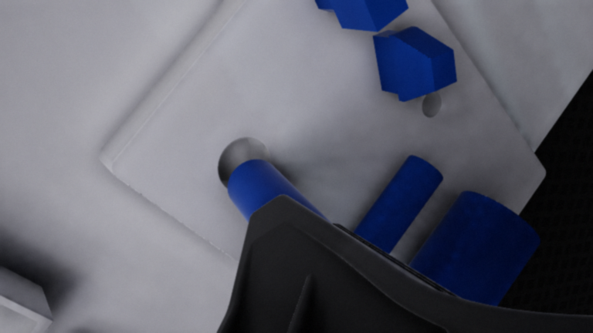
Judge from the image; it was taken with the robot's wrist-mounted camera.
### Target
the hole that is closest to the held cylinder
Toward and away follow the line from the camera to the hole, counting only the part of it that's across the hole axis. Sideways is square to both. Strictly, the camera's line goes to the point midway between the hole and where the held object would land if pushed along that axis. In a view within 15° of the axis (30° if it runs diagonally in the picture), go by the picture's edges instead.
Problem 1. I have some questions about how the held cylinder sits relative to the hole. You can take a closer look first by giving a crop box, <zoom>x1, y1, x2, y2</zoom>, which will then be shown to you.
<zoom>170, 100, 320, 250</zoom>
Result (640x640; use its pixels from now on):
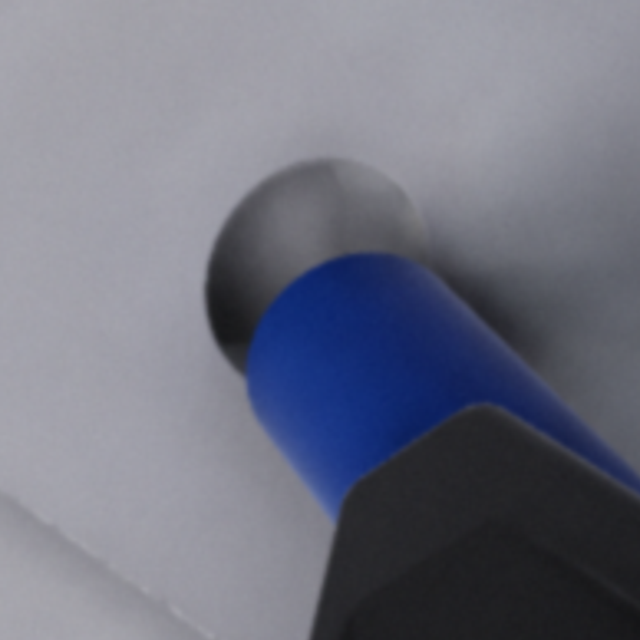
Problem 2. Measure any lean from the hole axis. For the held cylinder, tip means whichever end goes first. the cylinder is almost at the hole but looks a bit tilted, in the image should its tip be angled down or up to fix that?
its tip should be angled down.
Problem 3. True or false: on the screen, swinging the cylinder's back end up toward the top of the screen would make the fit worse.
False
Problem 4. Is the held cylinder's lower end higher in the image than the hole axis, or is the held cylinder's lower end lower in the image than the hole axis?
Lower
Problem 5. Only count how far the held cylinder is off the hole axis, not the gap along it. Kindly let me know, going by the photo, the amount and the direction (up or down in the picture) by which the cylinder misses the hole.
Down, 3 mm
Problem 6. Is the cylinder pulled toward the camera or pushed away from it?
pushed
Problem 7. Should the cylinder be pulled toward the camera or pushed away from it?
pulled
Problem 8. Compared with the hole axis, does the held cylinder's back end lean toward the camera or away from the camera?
Toward
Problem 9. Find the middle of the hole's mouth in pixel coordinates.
(320, 279)
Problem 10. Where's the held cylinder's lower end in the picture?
(355, 358)
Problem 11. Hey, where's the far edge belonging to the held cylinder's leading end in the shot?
(439, 409)
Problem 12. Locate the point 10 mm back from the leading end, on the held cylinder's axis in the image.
(406, 416)
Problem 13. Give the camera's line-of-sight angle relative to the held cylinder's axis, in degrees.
30°
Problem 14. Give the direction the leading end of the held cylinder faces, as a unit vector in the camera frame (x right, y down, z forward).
[-0.39, -0.35, 0.85]
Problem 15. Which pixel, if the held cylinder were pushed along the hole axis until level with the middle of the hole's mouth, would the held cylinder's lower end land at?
(331, 343)
